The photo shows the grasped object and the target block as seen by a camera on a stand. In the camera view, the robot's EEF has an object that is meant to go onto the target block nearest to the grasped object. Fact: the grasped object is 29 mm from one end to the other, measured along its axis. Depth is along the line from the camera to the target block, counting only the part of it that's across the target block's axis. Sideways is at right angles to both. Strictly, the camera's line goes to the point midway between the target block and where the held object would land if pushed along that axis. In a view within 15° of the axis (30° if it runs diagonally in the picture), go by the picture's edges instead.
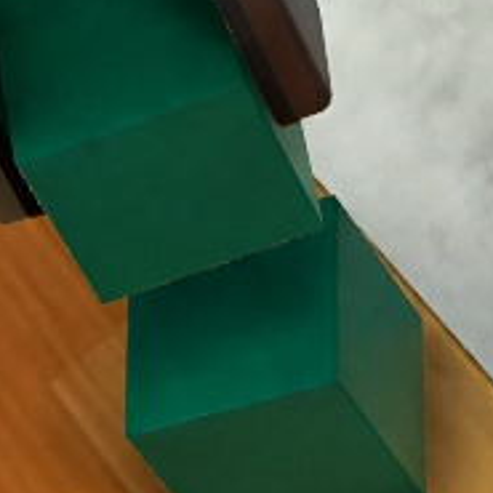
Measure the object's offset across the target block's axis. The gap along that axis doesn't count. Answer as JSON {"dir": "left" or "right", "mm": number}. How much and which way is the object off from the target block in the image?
{"dir": "right", "mm": 6.5}

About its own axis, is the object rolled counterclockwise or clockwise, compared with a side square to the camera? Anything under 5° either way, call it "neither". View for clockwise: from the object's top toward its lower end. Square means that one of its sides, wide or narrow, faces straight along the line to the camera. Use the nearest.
clockwise

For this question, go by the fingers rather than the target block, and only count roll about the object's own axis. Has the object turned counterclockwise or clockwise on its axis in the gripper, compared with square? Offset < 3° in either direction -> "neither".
neither

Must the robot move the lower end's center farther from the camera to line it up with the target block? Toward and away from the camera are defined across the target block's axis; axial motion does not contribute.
no

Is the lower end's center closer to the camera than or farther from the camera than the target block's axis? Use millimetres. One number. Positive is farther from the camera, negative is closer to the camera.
2.2

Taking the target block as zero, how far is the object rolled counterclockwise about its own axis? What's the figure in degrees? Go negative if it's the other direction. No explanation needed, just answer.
9

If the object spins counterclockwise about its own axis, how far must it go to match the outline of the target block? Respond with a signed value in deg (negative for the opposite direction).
-9

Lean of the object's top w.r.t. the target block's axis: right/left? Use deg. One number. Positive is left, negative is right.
-5

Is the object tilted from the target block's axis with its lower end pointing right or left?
left
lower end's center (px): (196, 181)
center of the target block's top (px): (229, 313)
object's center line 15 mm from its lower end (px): (153, 106)
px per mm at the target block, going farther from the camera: 5.8
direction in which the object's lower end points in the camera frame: [0.33, 0.60, 0.73]
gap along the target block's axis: 20.0 mm
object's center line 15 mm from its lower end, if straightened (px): (143, 109)
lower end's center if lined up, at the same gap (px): (160, 222)
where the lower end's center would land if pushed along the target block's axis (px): (263, 272)
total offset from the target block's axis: 6.8 mm
